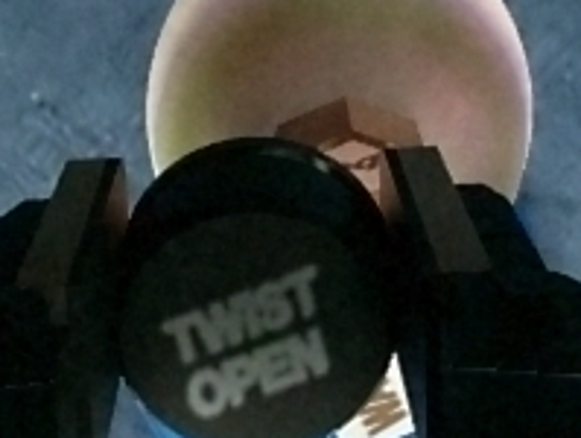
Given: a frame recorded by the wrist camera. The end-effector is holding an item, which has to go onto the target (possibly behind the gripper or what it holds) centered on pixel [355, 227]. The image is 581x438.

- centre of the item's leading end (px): (256, 263)
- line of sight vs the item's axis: 27 deg
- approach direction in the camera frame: [0.02, -0.20, 0.98]
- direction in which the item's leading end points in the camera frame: [0.01, -0.22, 0.97]
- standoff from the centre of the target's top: 15 mm
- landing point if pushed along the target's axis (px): (256, 211)
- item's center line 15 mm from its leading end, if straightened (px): (256, 325)
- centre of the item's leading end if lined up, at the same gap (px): (365, 280)
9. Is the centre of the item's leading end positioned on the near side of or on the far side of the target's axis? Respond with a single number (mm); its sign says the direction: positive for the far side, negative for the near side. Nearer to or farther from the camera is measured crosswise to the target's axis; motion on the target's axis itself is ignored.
-3
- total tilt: 1 deg
